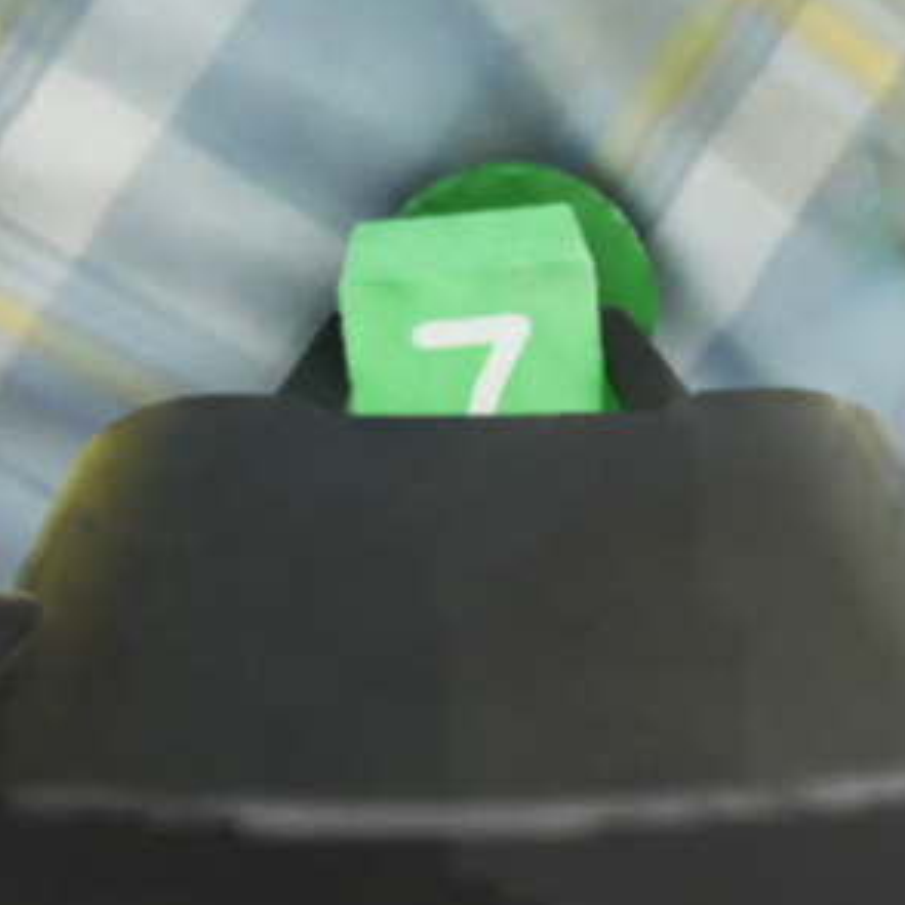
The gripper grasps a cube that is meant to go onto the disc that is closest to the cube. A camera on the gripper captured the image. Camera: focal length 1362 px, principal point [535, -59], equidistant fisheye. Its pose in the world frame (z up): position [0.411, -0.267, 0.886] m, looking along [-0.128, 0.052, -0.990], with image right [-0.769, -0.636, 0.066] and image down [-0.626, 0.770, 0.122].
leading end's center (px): [473, 314]
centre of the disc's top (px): [511, 316]
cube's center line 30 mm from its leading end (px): [478, 392]
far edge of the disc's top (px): [522, 444]
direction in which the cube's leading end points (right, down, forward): [-0.06, -0.04, 1.00]
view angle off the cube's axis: 18°
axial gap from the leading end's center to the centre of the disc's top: 12 mm
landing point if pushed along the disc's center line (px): [471, 282]

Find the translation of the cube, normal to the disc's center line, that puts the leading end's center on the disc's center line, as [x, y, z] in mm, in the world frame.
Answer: [-8.0, 0.5, 0.0]

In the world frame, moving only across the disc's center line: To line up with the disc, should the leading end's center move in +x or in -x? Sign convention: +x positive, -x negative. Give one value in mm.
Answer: -8

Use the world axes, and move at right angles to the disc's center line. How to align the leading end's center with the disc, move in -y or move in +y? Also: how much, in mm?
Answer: 0 mm

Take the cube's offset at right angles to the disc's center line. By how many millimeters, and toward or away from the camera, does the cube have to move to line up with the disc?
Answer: 6 mm away from the camera.

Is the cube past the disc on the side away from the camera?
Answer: No

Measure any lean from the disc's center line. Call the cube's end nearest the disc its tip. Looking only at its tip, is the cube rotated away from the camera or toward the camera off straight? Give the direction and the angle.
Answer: Away from the camera, 5°

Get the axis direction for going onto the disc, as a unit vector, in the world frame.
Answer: [0.00, 0.00, -1.00]
